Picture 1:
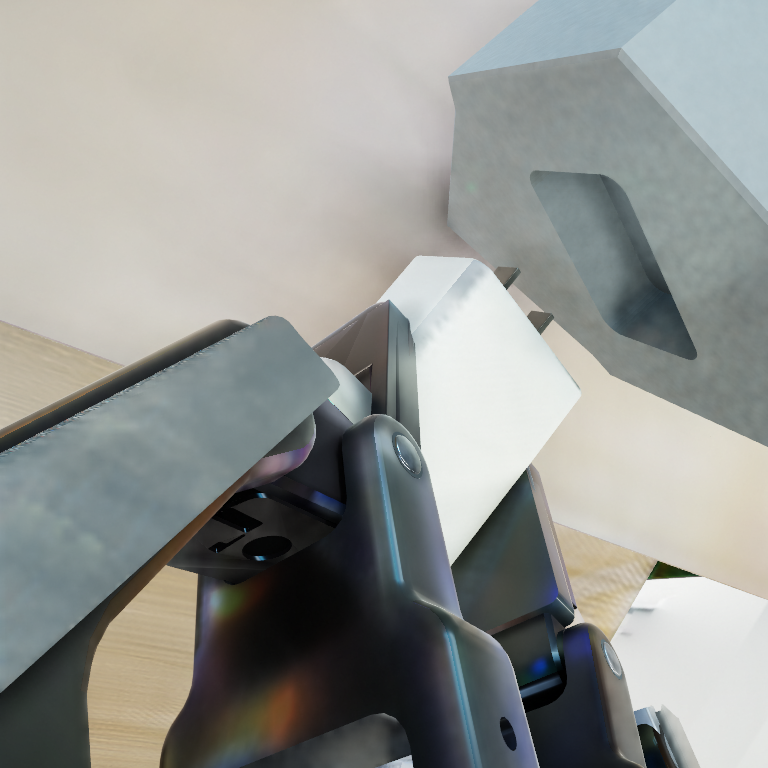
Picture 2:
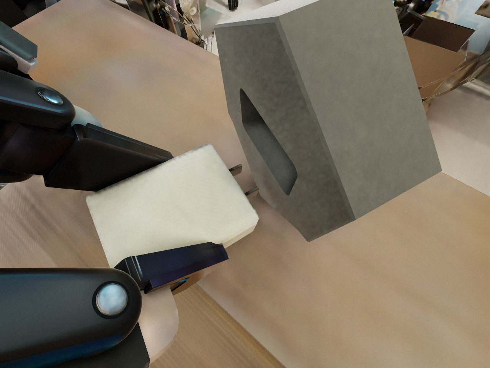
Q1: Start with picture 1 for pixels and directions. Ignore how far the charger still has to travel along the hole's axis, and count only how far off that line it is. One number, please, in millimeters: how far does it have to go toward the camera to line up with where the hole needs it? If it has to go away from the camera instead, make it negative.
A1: +16.1 mm
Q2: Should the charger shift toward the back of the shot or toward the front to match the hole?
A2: Toward the front
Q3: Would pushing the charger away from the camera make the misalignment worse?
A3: Yes
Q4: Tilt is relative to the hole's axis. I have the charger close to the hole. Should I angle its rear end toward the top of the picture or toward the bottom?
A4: Top
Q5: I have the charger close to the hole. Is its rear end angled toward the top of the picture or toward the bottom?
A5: Bottom
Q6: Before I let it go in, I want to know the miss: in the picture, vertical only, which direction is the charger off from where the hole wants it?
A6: Up
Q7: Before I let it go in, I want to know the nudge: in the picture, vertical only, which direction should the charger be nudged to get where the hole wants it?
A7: Down
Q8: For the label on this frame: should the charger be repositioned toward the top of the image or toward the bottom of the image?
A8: Bottom
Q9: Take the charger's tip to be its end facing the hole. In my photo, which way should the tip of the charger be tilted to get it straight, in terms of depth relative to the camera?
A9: Toward the camera
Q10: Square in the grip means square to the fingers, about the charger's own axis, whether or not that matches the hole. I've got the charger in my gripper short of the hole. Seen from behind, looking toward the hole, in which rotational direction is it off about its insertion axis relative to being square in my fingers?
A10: Clockwise
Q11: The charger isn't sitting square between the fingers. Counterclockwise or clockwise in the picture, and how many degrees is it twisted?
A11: Clockwise, 2°
